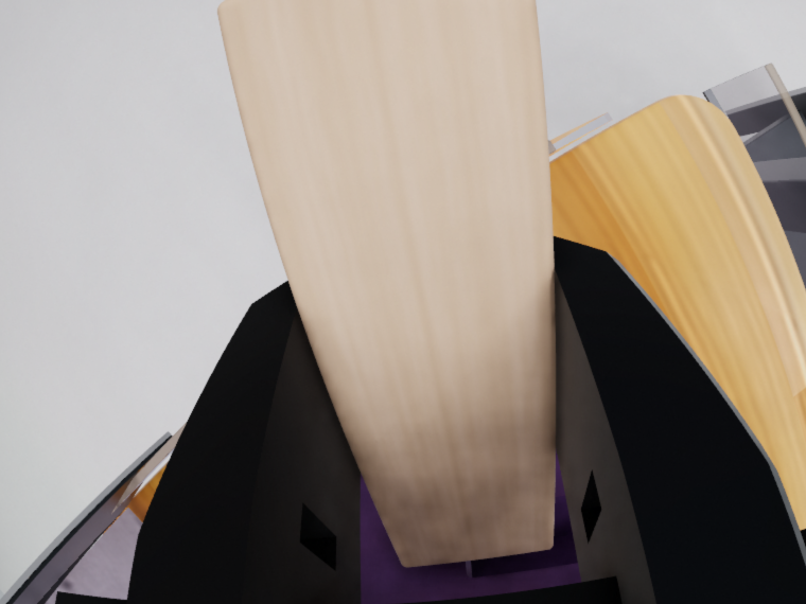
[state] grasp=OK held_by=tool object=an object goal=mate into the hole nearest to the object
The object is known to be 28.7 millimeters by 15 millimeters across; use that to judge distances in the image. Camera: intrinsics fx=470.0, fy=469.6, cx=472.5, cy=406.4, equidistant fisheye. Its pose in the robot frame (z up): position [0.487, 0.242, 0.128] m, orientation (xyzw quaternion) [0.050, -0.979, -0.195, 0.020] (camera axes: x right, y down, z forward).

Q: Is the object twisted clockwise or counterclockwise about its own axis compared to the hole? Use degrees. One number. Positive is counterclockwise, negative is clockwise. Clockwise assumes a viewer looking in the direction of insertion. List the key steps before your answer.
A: Across its leading end, its midline runs from (402, 537) to (547, 518)
Matched to the hole, that would run from (402, 537) to (547, 519)
So it's rolled about 0°
Answer: 0
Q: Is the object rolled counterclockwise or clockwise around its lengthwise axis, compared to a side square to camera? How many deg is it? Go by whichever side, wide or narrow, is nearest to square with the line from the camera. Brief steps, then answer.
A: Across its leading end, its midline runs from (402, 537) to (547, 518)
Square to the camera, that would run from (402, 542) to (546, 514)
So it's rolled about 5° clockwise
Answer: clockwise, 5 degrees
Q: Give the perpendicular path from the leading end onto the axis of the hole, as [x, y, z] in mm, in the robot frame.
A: [-12.3, -2.7, 0.3]
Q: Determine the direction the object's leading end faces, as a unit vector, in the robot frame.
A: [-0.22, 0.92, -0.31]
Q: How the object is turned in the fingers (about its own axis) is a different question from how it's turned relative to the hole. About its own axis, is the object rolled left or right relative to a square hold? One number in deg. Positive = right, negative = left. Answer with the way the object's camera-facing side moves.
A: 1
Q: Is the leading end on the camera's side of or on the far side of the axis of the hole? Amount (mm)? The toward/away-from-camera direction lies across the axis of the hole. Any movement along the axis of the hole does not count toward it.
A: camera's side, 0.1 mm
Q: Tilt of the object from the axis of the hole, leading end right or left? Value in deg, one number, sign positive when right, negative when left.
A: 1
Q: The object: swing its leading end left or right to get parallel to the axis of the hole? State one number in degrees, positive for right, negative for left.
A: -1
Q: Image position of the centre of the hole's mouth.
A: (539, 532)
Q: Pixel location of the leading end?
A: (474, 529)
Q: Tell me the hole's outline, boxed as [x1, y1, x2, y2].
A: [461, 489, 622, 578]
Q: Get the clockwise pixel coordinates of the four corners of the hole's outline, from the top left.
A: (461, 509), (601, 489), (622, 554), (466, 578)
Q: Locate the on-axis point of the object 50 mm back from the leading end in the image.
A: (429, 296)
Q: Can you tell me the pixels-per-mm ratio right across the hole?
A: 5.0
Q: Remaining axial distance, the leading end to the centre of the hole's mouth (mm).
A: 3.4 mm
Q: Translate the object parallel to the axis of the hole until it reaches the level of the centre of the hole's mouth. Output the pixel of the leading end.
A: (476, 538)
